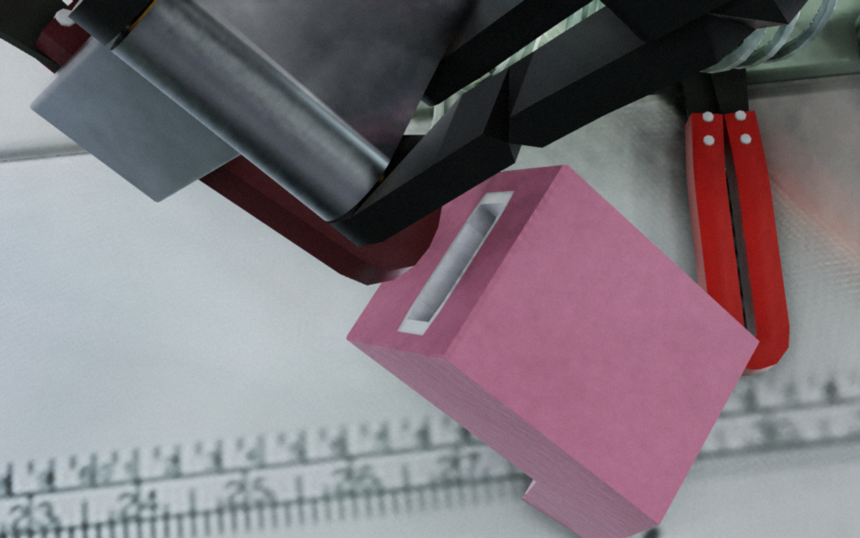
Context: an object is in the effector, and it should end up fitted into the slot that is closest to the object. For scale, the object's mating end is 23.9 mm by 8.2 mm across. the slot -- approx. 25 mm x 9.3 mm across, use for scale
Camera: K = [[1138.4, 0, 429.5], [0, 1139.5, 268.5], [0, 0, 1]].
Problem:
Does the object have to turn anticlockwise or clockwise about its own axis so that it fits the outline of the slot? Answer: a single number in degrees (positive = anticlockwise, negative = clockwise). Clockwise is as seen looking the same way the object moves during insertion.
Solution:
-20
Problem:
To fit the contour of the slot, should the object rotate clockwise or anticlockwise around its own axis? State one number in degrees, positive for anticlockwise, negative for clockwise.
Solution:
-20
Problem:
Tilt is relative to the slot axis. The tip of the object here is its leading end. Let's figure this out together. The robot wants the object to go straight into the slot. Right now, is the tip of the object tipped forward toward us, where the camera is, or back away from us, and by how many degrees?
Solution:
Forward toward us, 6 degrees.
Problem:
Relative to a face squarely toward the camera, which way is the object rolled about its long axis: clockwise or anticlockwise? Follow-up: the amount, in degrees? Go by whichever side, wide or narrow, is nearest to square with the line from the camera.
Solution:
35 deg anticlockwise
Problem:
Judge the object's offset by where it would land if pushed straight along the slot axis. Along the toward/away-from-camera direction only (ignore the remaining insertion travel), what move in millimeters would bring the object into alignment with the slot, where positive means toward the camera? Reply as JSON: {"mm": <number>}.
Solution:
{"mm": -0.7}
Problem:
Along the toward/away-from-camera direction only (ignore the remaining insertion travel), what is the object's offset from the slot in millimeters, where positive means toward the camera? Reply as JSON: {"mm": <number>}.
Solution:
{"mm": 0.7}
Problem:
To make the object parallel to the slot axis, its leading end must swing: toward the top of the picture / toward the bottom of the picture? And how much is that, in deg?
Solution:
4 deg down
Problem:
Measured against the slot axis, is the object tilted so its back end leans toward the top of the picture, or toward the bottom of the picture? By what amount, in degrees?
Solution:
4 deg down
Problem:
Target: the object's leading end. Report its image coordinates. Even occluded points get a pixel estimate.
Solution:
(423, 244)
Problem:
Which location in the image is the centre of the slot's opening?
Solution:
(455, 261)
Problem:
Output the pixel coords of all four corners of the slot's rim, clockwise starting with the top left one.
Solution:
(479, 204), (506, 202), (430, 322), (405, 318)
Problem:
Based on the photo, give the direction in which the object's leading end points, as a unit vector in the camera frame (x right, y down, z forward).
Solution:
[0.79, 0.54, 0.28]
